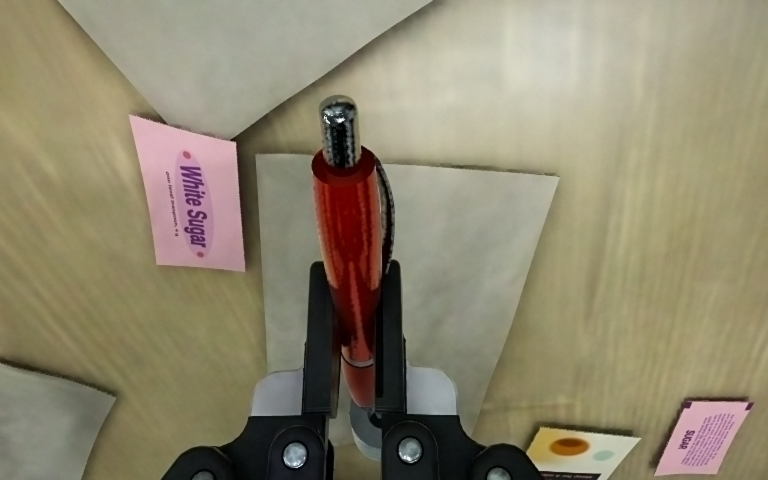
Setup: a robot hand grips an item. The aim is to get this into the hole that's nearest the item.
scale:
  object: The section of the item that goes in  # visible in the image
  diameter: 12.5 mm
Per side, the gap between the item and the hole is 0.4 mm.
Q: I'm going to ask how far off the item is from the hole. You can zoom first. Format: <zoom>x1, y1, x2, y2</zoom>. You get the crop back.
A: <zoom>320, 330, 430, 440</zoom>
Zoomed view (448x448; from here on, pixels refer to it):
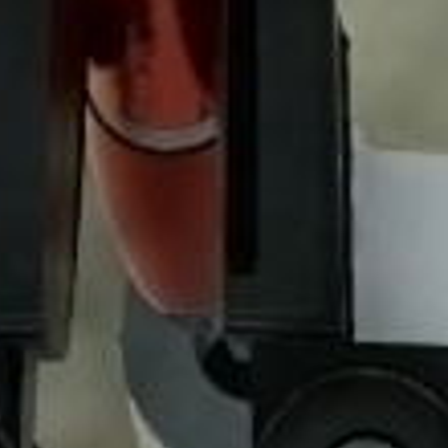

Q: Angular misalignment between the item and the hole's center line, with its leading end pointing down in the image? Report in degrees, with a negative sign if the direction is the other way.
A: 6

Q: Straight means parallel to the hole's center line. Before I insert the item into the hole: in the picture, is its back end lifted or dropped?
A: Lifted

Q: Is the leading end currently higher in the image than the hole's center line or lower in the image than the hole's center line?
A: lower

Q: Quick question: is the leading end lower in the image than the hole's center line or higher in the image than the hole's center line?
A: lower

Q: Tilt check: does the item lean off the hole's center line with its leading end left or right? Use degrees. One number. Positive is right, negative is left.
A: 1
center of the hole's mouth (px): [259, 332]
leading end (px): [193, 312]
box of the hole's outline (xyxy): [192, 263, 326, 403]
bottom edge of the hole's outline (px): [259, 403]
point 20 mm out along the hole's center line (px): [261, 285]
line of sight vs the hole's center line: 11°

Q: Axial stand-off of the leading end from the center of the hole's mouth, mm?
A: Can't tell exactly when looking along the axis: about 1 to 23 mm. A look from the side would settle it.
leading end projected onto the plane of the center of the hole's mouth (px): [196, 340]
